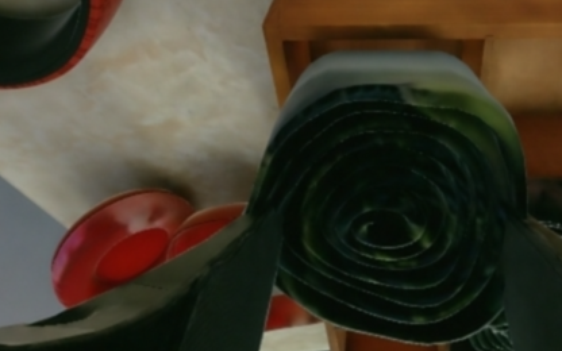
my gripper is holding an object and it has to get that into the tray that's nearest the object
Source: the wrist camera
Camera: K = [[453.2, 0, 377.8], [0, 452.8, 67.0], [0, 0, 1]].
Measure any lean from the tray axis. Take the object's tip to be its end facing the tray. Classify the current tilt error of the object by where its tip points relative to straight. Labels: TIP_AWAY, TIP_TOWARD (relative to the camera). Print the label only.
TIP_AWAY
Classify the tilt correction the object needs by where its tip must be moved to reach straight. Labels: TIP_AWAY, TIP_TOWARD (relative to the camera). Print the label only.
TIP_TOWARD
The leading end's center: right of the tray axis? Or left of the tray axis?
right
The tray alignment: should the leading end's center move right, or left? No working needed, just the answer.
left
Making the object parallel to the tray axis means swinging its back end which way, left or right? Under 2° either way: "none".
none
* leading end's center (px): (387, 140)
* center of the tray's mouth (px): (384, 115)
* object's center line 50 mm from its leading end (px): (385, 206)
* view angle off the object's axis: 24°
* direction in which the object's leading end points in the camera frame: [0.03, -0.26, 0.97]
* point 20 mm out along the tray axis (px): (383, 148)
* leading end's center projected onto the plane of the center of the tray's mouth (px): (388, 114)
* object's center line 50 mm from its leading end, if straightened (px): (386, 250)
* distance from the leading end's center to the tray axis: 1.8 mm
